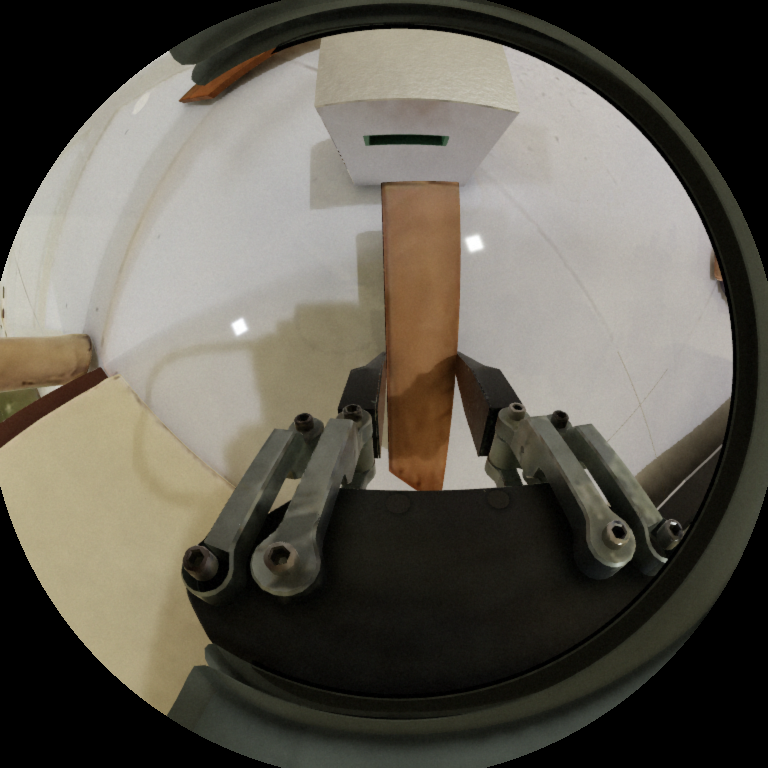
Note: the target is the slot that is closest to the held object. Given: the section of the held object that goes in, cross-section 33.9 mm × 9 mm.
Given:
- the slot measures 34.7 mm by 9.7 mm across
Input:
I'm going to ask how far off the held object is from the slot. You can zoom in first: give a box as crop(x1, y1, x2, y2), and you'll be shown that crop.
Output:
crop(240, 110, 620, 490)
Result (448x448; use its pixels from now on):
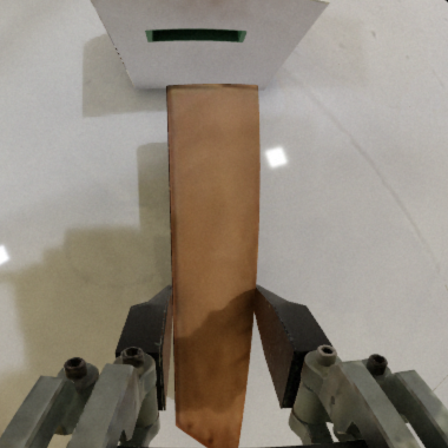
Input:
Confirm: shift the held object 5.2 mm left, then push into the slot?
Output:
No. Tilt the held object's back end 3° toward the camera, pivoting on its leading end. Then make that move, and slide it straight in.
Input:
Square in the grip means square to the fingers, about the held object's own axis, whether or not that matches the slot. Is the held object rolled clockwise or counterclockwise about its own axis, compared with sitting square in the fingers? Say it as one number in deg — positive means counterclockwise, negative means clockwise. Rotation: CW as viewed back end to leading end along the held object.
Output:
-2
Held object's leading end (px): (211, 85)
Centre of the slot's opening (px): (196, 34)
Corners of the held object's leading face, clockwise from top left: (166, 82), (258, 84), (253, 90), (167, 88)
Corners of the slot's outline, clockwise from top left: (150, 30), (242, 31), (238, 41), (152, 41)
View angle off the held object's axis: 72°
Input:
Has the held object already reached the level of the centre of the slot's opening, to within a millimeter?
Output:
No
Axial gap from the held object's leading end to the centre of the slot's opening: 24.0 mm
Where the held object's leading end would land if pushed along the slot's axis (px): (209, 34)
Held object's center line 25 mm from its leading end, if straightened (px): (213, 145)
